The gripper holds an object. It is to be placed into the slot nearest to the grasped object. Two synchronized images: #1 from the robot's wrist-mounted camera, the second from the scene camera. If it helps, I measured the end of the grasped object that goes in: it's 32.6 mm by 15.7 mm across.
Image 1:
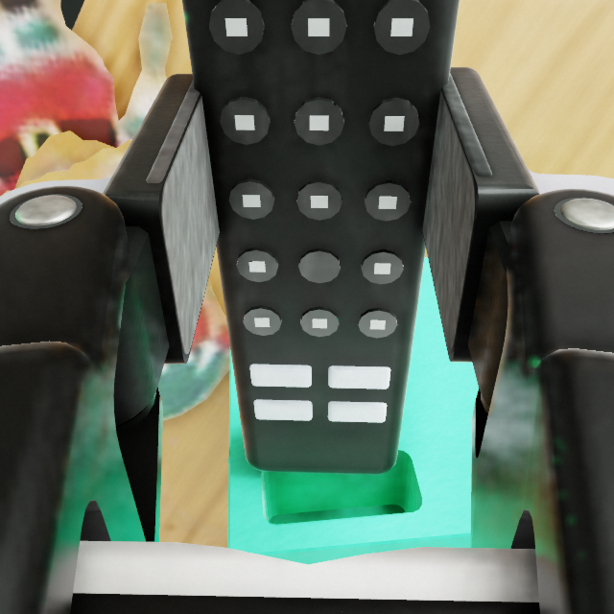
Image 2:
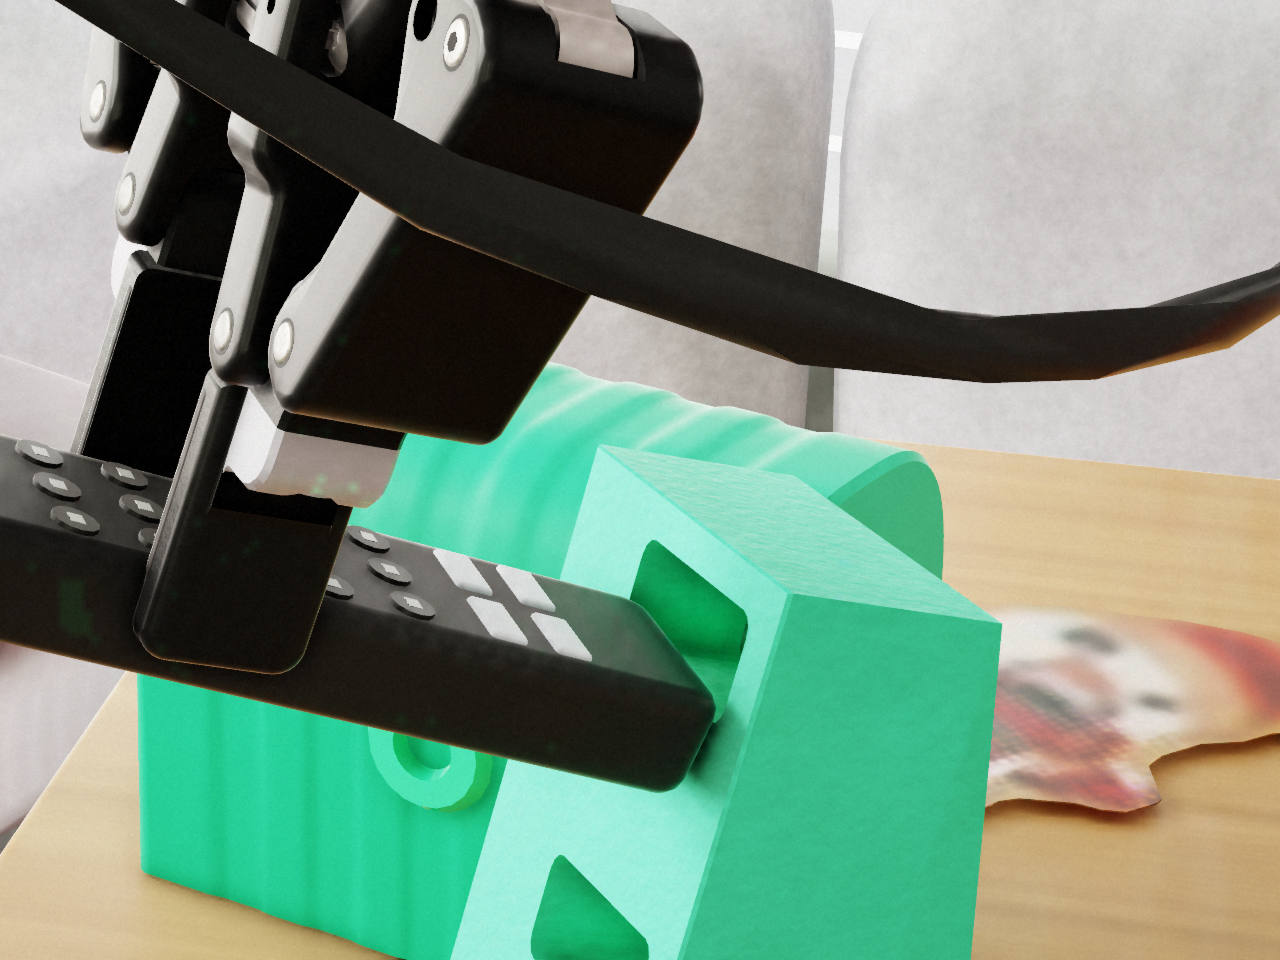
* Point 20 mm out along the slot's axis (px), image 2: [556, 612]
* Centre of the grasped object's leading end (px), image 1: [321, 448]

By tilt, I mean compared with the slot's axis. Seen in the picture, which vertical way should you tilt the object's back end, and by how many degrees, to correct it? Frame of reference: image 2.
Down, 5.7°

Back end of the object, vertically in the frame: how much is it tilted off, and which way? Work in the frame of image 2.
5.7°, up
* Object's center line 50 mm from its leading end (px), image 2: [350, 622]
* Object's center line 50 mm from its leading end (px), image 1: [321, 279]
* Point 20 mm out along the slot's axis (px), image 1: [339, 420]
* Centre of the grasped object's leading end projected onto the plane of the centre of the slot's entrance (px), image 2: [673, 700]
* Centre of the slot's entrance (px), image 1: [339, 485]
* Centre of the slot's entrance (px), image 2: [682, 629]

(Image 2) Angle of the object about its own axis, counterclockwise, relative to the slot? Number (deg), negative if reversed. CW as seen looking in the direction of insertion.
-7.4

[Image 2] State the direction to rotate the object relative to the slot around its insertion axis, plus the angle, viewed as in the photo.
counterclockwise, 7.4°

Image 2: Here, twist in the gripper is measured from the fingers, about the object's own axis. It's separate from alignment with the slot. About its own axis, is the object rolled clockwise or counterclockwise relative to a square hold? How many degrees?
Clockwise, 1.0 degrees
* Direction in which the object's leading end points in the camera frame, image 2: [0.84, 0.23, 0.50]

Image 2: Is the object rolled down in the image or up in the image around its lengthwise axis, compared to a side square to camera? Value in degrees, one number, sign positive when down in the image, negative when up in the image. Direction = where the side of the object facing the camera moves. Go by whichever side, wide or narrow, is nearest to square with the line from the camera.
22.6
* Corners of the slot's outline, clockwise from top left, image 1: [260, 461], [409, 448], [425, 511], [263, 525]

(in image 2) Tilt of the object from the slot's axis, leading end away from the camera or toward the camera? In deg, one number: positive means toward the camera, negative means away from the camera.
-1.5

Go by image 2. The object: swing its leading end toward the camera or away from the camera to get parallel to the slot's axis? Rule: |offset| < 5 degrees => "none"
none
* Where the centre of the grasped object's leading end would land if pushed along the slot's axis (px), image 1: [321, 451]
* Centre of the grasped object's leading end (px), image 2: [665, 699]

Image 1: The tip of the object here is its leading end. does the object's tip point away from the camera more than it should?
yes

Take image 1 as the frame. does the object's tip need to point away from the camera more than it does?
no
